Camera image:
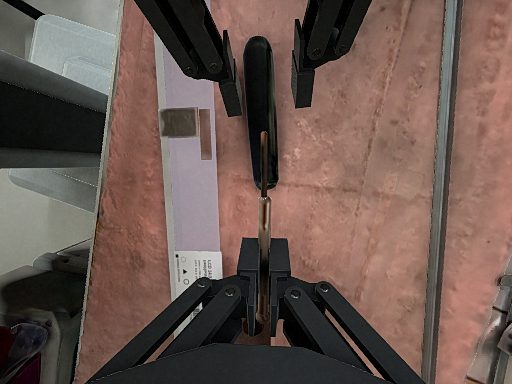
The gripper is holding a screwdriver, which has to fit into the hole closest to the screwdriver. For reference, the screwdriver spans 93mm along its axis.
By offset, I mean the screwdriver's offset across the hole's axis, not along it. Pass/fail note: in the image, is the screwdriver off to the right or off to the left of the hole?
Off to the right
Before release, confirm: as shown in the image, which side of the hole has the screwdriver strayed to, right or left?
Right
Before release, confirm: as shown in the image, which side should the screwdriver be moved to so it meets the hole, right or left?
Left
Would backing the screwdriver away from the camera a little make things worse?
No
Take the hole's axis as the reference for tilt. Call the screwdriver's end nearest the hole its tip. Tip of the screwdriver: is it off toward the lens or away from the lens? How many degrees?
Away from the lens, 3.3°
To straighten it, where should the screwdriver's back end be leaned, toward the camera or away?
It should be leaned away from the camera.
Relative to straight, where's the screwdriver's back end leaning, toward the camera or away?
It's leaning toward the camera.
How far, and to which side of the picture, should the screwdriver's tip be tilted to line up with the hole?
3.8° to the right
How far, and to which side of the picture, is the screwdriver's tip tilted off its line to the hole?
3.8° to the left
